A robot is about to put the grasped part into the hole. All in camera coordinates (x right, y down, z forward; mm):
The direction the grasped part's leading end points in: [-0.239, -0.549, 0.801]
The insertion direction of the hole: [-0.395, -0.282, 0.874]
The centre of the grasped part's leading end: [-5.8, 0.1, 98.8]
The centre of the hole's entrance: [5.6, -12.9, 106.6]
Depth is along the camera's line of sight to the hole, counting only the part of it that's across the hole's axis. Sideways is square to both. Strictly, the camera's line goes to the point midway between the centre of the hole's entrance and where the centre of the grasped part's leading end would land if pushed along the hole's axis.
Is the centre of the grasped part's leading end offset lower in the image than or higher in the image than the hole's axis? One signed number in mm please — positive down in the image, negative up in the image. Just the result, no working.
16.5
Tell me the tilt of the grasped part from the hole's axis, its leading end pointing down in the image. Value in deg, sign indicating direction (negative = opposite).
-18.2
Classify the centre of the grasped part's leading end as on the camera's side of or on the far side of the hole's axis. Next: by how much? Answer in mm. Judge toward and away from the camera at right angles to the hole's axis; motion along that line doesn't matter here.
Camera's side, 7.2 mm
